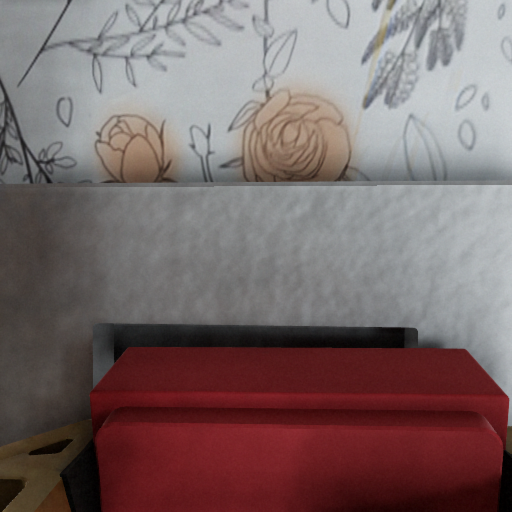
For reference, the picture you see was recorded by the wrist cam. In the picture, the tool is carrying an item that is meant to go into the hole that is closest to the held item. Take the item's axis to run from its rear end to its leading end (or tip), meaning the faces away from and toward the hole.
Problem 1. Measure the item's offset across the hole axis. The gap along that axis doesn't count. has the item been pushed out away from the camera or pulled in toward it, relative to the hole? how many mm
pushed out away from the camera, 1.2 mm

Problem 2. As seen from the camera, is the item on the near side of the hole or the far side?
far

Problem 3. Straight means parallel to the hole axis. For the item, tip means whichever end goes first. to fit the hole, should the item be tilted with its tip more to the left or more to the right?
right

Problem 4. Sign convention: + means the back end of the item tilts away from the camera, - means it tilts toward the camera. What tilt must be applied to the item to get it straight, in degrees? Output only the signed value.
-10

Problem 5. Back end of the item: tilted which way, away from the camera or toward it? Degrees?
Away from the camera, 10°

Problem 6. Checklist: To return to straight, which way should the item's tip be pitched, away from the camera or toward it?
The tip should be pitched 10° away from the camera.

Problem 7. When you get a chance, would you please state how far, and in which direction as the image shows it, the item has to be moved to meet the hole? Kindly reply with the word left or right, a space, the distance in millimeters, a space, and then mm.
left 8.7 mm
